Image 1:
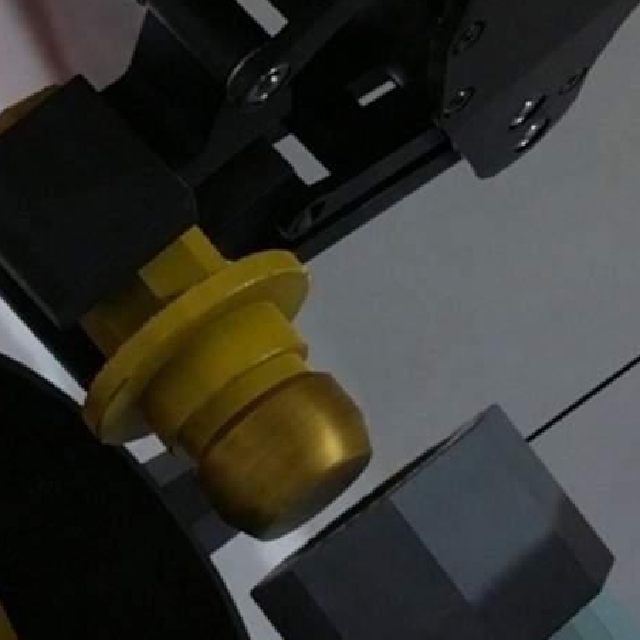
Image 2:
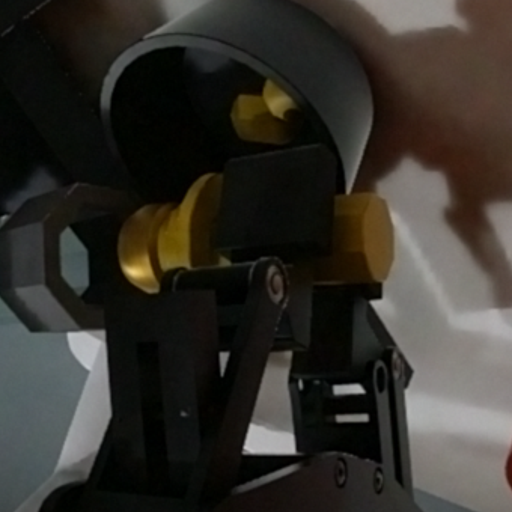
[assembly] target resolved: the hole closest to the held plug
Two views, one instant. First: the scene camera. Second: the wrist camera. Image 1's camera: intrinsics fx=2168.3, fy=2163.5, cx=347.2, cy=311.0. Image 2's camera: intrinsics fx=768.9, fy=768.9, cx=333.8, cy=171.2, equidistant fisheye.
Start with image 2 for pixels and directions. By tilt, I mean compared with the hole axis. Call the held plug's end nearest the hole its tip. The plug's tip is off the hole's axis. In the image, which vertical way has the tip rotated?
Up
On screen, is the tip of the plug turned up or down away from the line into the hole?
up
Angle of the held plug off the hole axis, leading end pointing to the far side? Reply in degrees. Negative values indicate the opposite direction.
-12
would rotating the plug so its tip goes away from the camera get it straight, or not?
yes
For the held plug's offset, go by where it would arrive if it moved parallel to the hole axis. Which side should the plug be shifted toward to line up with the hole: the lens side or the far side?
the lens side
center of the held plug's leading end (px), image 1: (318, 497)
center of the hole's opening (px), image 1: (372, 496)
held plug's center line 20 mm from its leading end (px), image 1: (200, 352)
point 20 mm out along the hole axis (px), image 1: (251, 337)
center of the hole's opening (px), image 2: (103, 256)
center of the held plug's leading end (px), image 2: (140, 249)
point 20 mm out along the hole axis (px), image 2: (167, 244)
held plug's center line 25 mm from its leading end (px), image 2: (244, 245)
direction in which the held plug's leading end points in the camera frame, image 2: [-0.91, 0.09, 0.40]
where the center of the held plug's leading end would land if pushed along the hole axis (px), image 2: (130, 251)
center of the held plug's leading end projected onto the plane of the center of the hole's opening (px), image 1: (336, 521)
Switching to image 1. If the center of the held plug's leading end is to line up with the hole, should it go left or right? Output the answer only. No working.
right
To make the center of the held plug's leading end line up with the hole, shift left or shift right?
right
